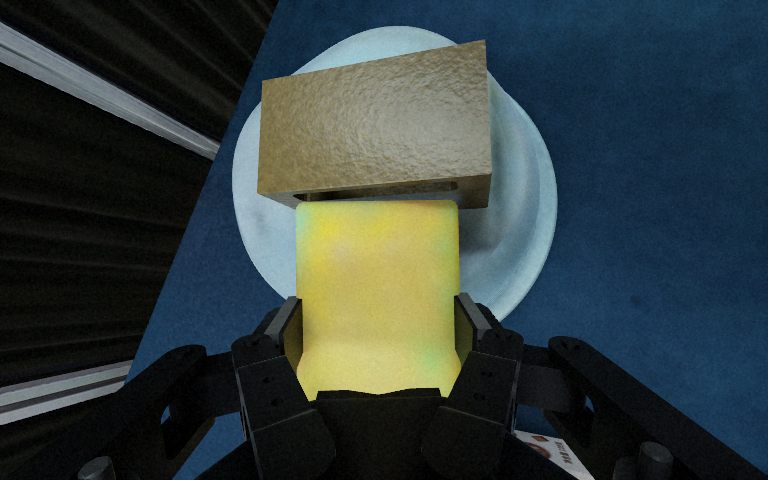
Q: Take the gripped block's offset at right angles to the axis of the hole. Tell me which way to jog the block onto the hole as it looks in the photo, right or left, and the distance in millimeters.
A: Left, 2.2 millimeters
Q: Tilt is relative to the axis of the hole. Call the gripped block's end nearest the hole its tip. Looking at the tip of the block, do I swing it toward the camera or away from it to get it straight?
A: Away
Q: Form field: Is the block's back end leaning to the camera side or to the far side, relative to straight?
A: The back end leans 8° to the far side.
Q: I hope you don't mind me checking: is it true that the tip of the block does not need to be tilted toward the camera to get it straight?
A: Yes
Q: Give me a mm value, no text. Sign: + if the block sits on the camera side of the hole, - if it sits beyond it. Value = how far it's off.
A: -3.4
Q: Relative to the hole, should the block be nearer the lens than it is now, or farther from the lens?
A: Nearer
